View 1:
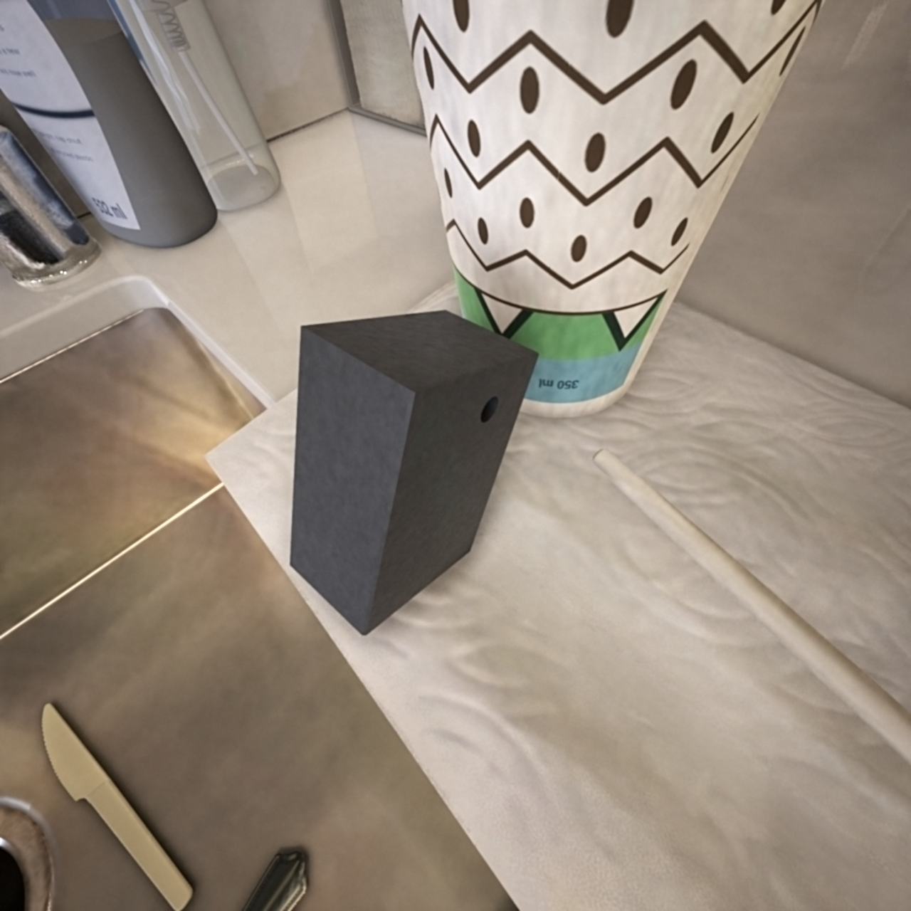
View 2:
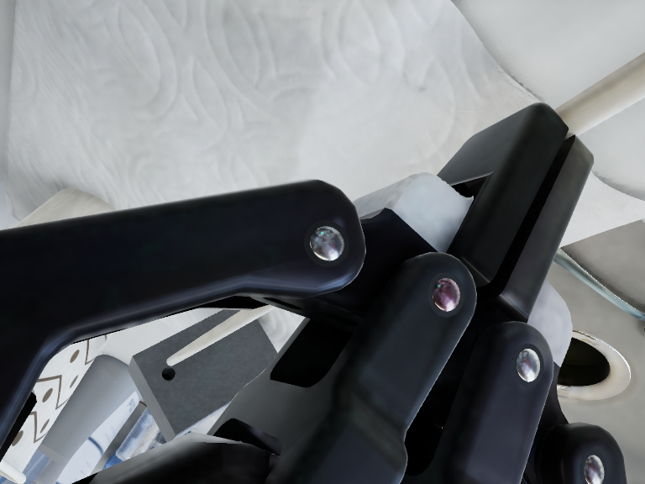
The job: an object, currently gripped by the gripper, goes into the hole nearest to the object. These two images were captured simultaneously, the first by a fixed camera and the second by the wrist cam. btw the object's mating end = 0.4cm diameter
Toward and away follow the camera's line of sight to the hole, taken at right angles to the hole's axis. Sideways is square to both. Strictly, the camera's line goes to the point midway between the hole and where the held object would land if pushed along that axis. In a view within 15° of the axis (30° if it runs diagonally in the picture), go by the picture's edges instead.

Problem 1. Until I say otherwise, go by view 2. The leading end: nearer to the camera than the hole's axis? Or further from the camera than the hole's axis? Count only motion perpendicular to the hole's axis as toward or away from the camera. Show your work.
View 2: leading end at (170, 362), hole at (168, 373)
View 1: leading end at (597, 453), hole at (489, 409)
Let g be the gap along the axis, d the offset away from view 2's camera, and s the offset to the right in view 2
s ≈ -1.9 mm
In view 2 it looks 4.4 mm out along the axis: 0.26 g + 0.96 d + 0.01 s = 4.4
In view 1 it looks 20.5 mm out along the axis: 0.91 g + 0.36 d - 0.2 s = 20.5
Solving: g = 22.7 mm, d = -1.6 mm
Final answer: nearer
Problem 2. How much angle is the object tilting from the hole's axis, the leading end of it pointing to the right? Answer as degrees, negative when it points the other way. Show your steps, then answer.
Leading end at (170, 362)
50 mm back along its center line: (225, 328)
If it were straight, that would be at (191, 323)
The difference has a component of 32.3 px to the right
At about 2.92 px/mm, that's 32.3 / 2.92 = 11.1 mm
Its rear end leans asin(11.1 / 50) = 13° that way, so its leading end points to the left
Final answer: -13
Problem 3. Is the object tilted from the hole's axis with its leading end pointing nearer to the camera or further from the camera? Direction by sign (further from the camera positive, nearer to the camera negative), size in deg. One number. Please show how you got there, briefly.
Leading end at (170, 362)
50 mm back along its center line: (225, 328)
If it were straight, that would be at (191, 323)
The difference has a component of 13.6 px further from the camera
At about 2.79 px/mm, that's 13.6 / 2.79 = 4.9 mm
Its rear end leans asin(4.9 / 50) = 6° that way, so its leading end points nearer to the camera
Final answer: -6
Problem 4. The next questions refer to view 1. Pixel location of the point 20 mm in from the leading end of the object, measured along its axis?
(690, 538)
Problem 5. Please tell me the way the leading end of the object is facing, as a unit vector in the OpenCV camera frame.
[-0.62, -0.68, 0.40]
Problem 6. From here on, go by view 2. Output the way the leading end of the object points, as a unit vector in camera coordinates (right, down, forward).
[-0.58, 0.39, 0.71]
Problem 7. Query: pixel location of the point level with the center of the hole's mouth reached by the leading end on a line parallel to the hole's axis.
(162, 375)
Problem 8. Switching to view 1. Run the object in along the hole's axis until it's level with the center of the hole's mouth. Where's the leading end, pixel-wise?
(494, 398)
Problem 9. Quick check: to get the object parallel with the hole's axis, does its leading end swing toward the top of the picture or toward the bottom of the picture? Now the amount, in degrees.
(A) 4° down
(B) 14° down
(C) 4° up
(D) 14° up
B
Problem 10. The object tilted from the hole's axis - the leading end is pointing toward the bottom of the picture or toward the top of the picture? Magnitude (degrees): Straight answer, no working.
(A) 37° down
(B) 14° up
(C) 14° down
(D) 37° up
B
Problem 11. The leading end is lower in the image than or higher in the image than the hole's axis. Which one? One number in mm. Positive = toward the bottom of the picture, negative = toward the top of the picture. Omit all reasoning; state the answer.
-2.5
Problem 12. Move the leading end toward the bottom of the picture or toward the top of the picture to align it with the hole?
down
